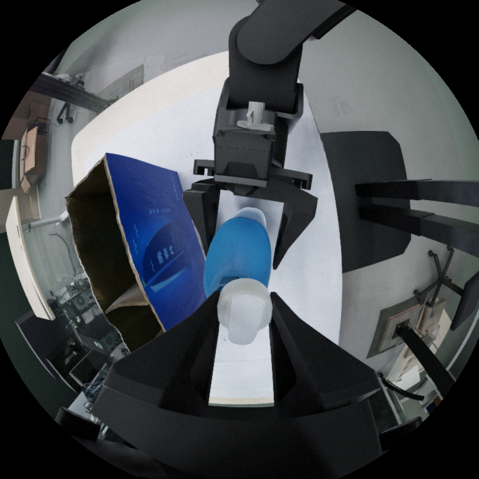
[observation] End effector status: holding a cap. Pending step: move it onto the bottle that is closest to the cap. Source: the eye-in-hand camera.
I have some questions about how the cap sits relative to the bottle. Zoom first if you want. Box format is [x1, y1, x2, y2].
[170, 230, 290, 350]
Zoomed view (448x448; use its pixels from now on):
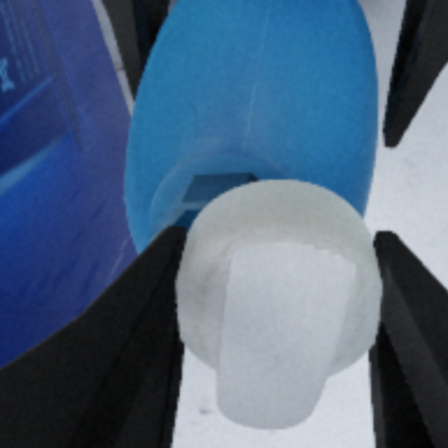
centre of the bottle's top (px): x=222, y=263
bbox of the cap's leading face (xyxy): [184, 179, 373, 328]
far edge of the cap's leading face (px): x=260, y=327
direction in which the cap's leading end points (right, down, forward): [0.03, -0.30, 0.95]
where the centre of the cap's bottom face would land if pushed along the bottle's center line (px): x=280, y=252
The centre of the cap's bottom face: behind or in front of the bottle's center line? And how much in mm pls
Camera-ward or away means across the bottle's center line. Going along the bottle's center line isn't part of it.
in front, 4.9 mm
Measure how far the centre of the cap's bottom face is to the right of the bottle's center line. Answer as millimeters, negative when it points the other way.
9.2
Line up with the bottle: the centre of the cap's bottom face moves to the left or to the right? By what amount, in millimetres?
left, 9.2 mm
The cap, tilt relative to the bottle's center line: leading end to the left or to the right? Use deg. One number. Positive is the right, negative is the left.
-5
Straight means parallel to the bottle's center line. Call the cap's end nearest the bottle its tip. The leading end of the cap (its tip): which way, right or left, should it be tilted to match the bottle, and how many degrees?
Right, 5°
